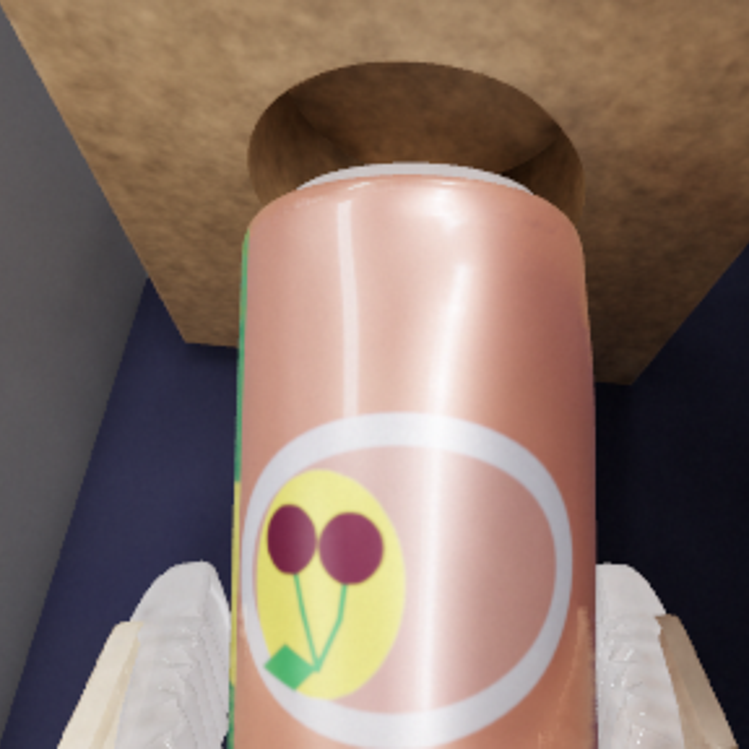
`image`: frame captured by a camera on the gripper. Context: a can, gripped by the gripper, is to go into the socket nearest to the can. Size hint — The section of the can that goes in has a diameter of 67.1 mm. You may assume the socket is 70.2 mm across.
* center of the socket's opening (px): (419, 196)
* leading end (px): (419, 216)
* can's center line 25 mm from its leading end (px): (419, 339)
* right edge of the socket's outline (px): (581, 218)
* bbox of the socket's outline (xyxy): [249, 61, 585, 286]
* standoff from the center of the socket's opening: 8.7 mm
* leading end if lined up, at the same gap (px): (416, 230)
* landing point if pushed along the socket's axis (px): (422, 182)
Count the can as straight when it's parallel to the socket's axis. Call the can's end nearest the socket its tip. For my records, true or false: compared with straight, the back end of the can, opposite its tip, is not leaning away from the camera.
False
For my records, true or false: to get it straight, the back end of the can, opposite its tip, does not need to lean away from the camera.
True
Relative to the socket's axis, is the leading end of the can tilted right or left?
left
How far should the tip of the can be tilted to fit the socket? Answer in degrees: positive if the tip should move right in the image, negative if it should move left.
+5°
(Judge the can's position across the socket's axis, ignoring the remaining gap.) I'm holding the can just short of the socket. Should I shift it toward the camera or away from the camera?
I should shift it away from the camera.
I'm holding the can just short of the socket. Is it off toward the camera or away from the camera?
It's off toward the camera.
